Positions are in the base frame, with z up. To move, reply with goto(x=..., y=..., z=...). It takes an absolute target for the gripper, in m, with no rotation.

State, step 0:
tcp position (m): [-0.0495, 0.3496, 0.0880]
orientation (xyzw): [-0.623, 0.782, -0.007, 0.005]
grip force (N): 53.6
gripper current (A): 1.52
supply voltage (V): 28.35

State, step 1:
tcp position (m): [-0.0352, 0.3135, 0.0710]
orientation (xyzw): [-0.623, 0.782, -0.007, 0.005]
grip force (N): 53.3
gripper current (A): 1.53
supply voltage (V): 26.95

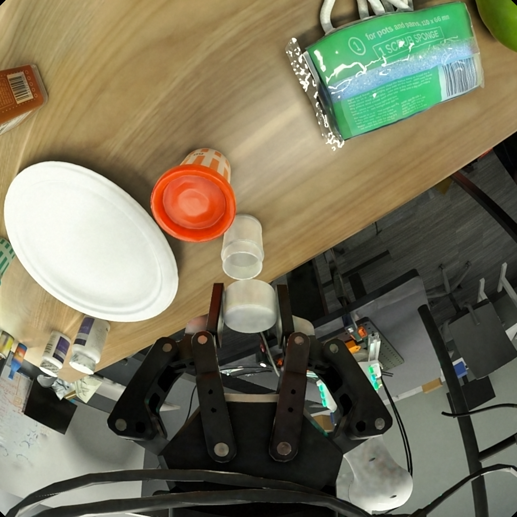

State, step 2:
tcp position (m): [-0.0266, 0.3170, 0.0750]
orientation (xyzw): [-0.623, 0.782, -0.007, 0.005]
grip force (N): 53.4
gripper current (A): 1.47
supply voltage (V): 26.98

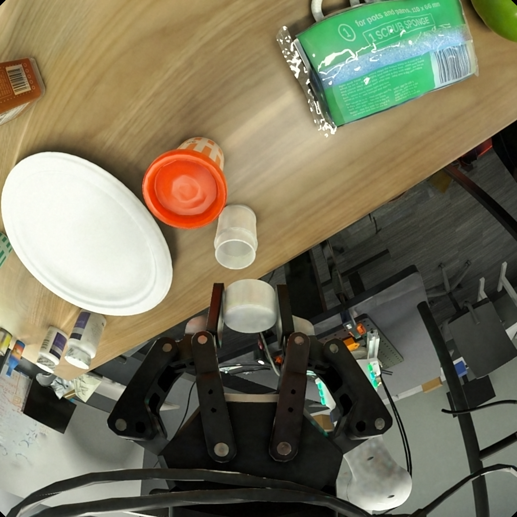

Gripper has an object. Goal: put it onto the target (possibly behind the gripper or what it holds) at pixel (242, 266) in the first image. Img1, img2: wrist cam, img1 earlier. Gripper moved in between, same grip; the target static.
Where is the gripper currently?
[-0.0266, 0.3170, 0.0750]
